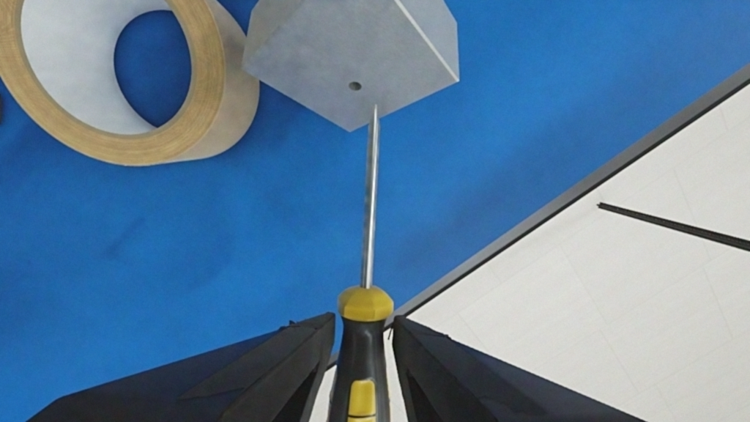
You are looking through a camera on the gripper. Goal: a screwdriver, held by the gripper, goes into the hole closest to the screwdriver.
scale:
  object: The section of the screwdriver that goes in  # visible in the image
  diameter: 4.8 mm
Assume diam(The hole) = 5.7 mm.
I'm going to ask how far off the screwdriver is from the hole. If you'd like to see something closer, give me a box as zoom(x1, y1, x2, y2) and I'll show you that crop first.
zoom(310, 30, 440, 160)
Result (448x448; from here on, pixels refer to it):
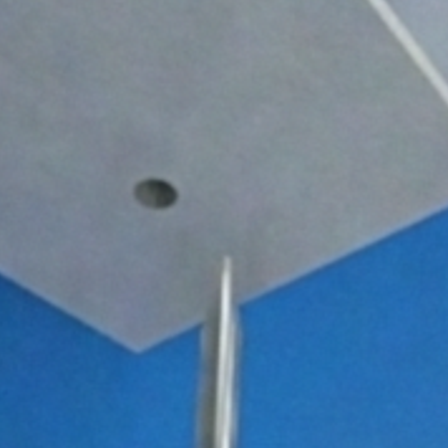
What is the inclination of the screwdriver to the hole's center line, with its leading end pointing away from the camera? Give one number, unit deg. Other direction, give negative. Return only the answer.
-12
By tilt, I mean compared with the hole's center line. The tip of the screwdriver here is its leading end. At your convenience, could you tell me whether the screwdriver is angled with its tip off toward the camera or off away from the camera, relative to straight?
Toward
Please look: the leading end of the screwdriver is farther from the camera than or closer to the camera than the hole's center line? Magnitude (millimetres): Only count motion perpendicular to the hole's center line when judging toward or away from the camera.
2 mm closer
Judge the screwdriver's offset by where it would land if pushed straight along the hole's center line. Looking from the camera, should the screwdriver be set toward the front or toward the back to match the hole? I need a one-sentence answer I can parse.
It should be set toward the back.
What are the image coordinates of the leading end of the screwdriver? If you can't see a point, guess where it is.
(225, 259)
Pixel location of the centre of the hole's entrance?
(155, 194)
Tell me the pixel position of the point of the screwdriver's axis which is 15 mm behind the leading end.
(218, 382)
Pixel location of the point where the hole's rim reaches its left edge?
(133, 192)
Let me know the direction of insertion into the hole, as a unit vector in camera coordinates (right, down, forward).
[0.04, -0.97, 0.24]
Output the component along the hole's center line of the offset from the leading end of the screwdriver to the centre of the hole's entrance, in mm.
10
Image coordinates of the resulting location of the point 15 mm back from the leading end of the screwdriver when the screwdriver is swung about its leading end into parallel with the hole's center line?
(220, 371)
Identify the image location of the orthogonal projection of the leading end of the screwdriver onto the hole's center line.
(151, 266)
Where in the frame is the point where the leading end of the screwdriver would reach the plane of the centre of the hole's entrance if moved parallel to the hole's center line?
(228, 186)
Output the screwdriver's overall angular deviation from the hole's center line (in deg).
12
